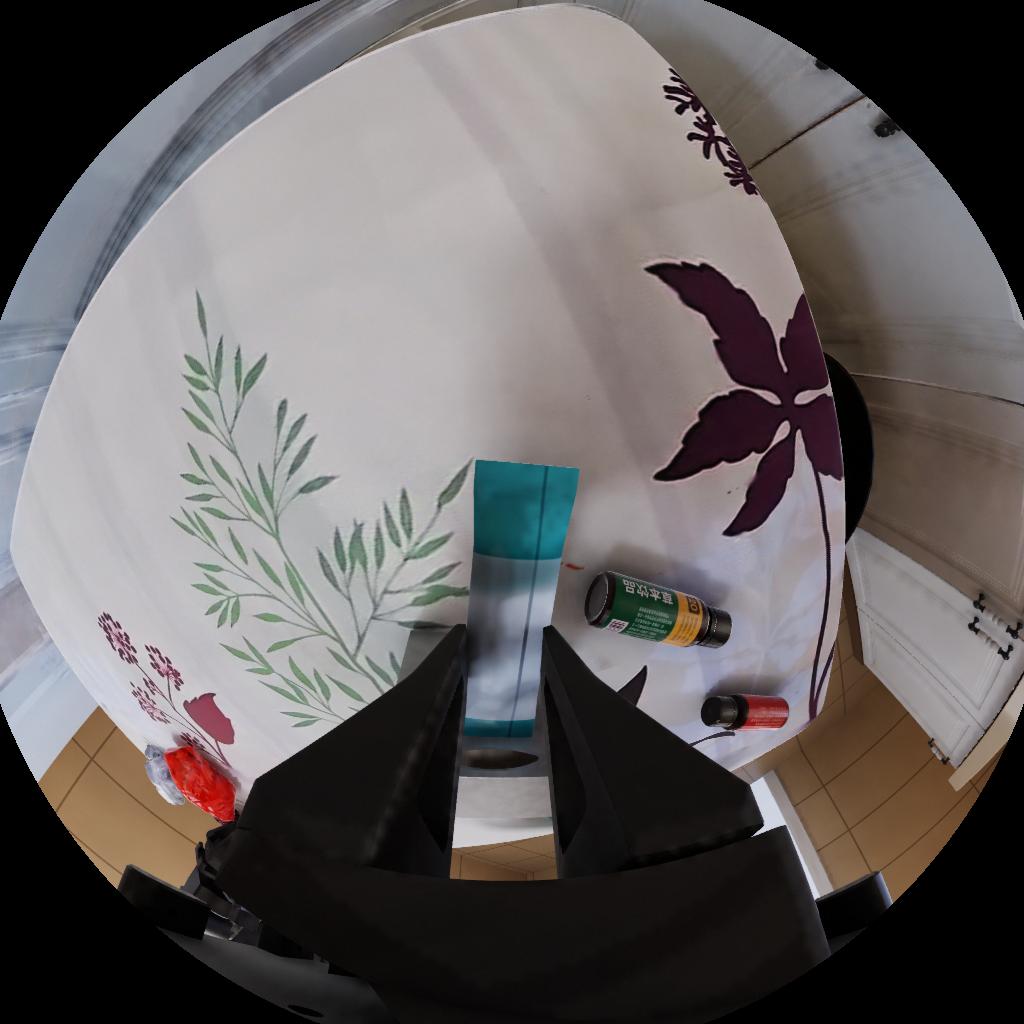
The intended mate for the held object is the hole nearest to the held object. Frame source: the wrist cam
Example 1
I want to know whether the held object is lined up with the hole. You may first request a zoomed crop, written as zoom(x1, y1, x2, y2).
zoom(370, 500, 680, 810)
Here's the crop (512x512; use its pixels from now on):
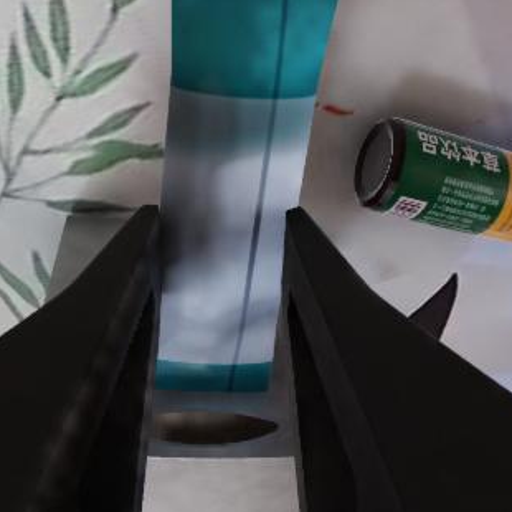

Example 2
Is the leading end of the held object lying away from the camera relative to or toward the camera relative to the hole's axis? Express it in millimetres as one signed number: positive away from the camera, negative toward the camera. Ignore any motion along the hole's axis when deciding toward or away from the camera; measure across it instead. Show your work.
Leading end at (207, 390), hole at (203, 427)
Gap along the axis ≈ 0.8 mm
Pushed straight in, it lands at (207, 392)
Its miss has a component of 35.7 px away from the camera
Scale that way ≈ 3.76 px/mm
Offset = 35.7 / 3.76 = 9.5 mm
=> 9.5

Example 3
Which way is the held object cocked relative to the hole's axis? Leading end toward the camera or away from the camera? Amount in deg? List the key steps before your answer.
Leading end at (207, 390)
50 mm back along its center line: (231, 199)
If it were straight, that would be at (222, 211)
The difference has a component of 13.3 px away from the camera
At about 3.58 px/mm, that's 13.3 / 3.58 = 3.7 mm
Its rear end leans asin(3.7 / 50) = 4° that way, so its leading end points toward the camera
=> 4 deg toward

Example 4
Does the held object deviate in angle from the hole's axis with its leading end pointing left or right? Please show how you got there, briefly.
Leading end at (207, 390)
50 mm back along its center line: (231, 199)
If it were straight, that would be at (222, 211)
The difference has a component of 8.1 px right
At about 6.04 px/mm, that's 8.1 / 6.04 = 1.3 mm
Its rear end leans asin(1.3 / 50) = 1° that way, so its leading end points left
=> Left

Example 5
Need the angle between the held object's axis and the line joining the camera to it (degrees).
40

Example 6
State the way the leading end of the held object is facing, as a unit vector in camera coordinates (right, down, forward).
[-0.10, 0.96, 0.27]
